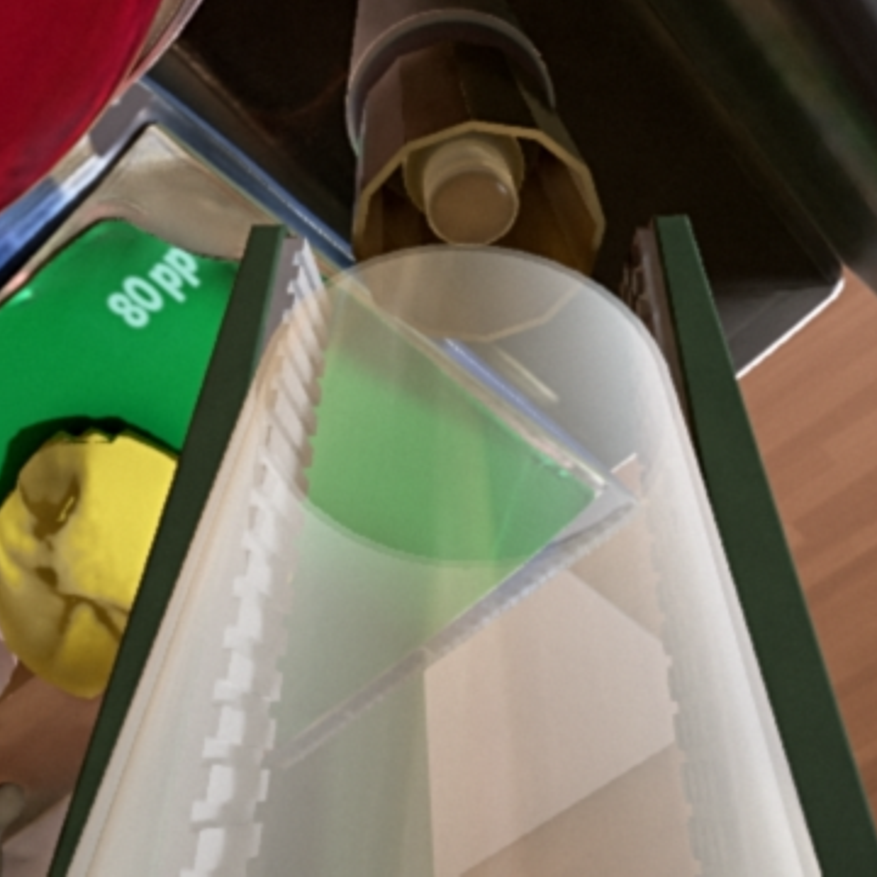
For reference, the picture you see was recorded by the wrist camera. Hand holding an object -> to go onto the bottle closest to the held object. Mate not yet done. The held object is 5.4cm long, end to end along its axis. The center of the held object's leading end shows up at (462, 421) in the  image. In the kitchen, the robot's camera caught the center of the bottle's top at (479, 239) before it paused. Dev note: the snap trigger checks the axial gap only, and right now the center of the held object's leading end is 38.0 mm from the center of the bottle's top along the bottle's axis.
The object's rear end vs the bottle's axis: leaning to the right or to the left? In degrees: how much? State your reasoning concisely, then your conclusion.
Leading end at (462, 421)
30 mm back along its center line: (452, 724)
If it were straight, that would be at (503, 719)
The difference has a component of 51.5 px to the left
At about 13.19 px/mm, that's 51.5 / 13.19 = 3.9 mm
Its rear end leans asin(3.9 / 30) = 7° that way, so its leading end points to the right
Answer: 7° left
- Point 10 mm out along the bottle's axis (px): (488, 275)
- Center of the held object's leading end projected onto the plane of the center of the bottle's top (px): (438, 241)
